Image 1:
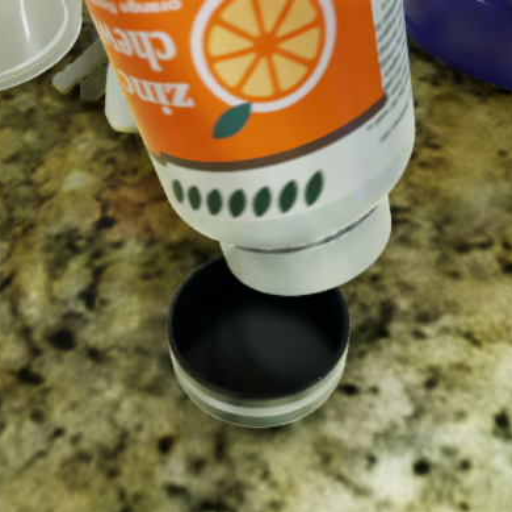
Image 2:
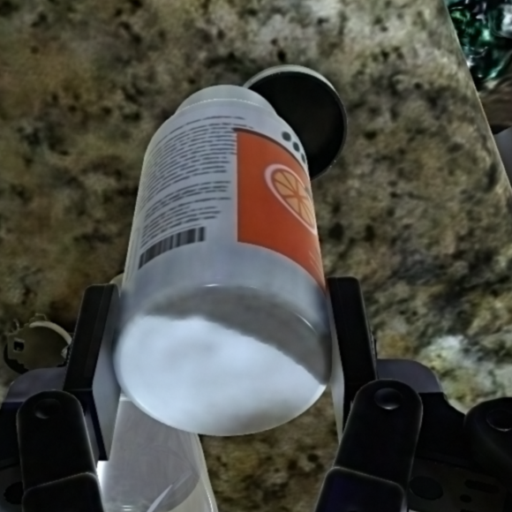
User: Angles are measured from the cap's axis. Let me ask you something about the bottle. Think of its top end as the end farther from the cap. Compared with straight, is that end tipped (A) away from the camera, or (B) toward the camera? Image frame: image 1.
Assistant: A
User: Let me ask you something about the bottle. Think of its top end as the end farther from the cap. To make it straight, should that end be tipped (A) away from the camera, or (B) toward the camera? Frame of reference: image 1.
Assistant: B
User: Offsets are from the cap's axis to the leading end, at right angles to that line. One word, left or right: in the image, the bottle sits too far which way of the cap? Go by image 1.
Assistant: right
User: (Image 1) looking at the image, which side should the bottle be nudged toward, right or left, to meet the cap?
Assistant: left
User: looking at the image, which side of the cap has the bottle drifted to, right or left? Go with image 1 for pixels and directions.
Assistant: right
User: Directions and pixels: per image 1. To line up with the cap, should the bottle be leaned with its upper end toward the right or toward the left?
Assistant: Its upper end should be leaned toward the right.
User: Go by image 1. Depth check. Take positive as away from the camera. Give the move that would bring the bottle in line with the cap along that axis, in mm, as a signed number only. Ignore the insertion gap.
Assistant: -18.5
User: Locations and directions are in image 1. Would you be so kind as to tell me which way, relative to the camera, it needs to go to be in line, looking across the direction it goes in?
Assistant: Toward the camera
